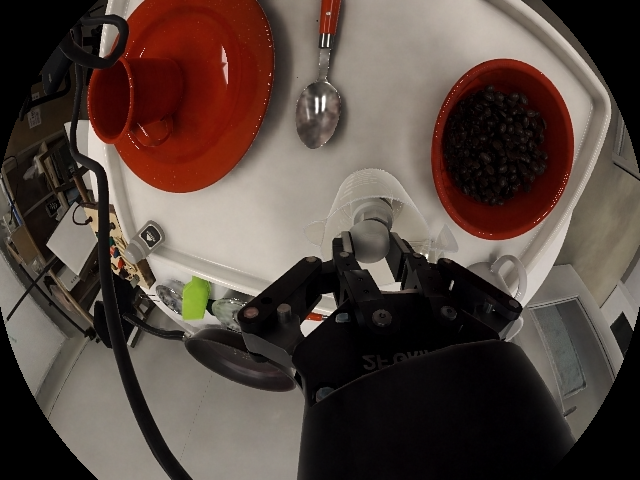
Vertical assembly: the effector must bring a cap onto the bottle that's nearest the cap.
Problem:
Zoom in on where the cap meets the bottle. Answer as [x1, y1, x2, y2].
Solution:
[330, 160, 430, 260]
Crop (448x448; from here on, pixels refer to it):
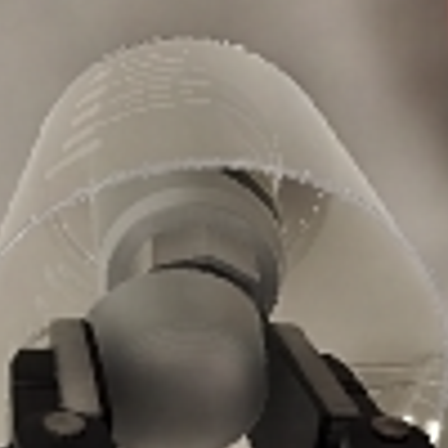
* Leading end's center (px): (169, 346)
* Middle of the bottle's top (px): (196, 320)
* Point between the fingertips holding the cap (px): (166, 375)
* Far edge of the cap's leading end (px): (173, 414)
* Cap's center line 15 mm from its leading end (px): (181, 407)
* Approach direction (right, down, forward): [0.15, -0.58, 0.80]
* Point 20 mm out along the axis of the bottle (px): (202, 390)
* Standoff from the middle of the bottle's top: 6.2 mm
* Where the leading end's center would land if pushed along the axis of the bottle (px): (168, 326)
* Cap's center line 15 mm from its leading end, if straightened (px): (172, 401)
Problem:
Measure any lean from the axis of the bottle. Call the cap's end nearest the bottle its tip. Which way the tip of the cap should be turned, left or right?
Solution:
It should be turned to the right.
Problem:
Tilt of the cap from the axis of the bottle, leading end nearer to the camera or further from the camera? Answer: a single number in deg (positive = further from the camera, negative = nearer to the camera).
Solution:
-6
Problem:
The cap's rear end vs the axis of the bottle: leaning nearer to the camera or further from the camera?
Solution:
Further
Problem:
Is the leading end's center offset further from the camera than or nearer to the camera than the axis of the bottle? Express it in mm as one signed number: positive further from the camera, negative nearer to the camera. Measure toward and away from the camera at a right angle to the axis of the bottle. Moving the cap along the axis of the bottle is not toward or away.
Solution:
0.8
